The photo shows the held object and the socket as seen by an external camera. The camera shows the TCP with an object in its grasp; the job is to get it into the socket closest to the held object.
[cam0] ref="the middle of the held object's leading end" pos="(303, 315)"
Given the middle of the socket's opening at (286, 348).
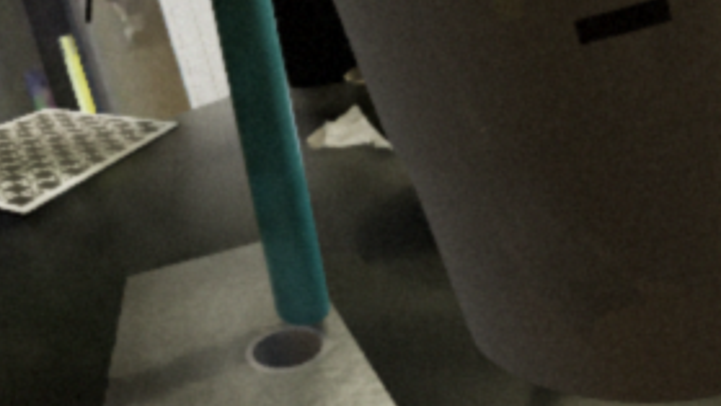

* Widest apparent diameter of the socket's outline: 71 px
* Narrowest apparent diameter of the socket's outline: 37 px
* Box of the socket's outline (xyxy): [252, 329, 322, 368]
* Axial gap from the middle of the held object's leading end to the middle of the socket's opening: 0.0013 m
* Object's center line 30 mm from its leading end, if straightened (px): (237, 96)
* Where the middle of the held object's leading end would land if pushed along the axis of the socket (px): (306, 324)
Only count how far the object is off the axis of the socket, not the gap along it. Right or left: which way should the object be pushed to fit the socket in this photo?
It should be pushed to the left.
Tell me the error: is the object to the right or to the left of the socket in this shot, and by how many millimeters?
To the right, 3.2 millimeters
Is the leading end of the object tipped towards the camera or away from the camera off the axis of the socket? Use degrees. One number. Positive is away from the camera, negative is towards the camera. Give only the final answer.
4
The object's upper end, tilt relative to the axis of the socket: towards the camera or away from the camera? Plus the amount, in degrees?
Towards, 4°
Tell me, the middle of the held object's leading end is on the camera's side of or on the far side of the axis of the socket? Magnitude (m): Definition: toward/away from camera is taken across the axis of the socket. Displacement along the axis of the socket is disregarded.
Far side, 0.0046 m
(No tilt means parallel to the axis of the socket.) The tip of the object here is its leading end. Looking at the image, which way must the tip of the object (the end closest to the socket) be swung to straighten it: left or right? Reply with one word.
right
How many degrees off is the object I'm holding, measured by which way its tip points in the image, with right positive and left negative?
-5°
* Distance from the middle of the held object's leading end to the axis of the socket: 0.0056 m
